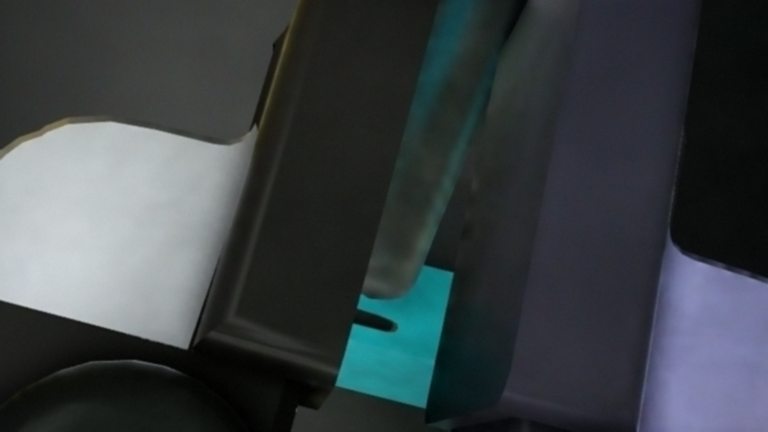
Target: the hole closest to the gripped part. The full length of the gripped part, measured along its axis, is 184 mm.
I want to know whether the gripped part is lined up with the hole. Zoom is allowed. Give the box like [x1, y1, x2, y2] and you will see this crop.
[280, 80, 570, 370]
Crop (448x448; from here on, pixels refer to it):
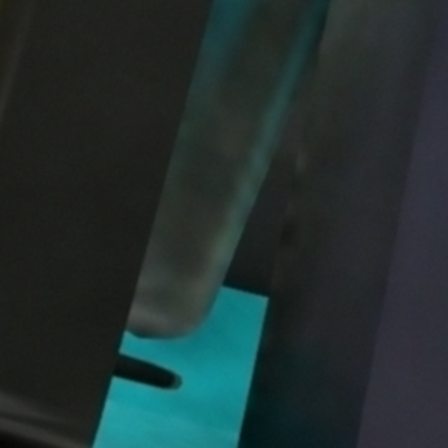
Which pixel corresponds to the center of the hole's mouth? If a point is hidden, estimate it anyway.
(113, 363)
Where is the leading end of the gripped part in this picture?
(126, 327)
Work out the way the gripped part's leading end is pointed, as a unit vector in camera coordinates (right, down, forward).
[-0.12, 0.38, 0.92]
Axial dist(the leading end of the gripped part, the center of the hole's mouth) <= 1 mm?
No
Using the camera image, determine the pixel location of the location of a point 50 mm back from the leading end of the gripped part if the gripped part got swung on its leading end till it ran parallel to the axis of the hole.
(186, 84)
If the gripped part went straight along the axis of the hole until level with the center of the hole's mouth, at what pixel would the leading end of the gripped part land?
(112, 381)
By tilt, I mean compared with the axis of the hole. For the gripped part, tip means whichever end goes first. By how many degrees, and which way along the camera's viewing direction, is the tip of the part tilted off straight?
4.6° away from the camera
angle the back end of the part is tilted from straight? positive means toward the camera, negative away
+4.6°
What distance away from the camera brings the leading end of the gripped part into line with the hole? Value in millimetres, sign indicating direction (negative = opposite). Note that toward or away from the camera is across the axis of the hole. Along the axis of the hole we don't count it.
2
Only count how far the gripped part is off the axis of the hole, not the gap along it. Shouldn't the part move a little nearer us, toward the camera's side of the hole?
No
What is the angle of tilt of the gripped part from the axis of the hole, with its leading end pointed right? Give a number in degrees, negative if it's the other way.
-1.4
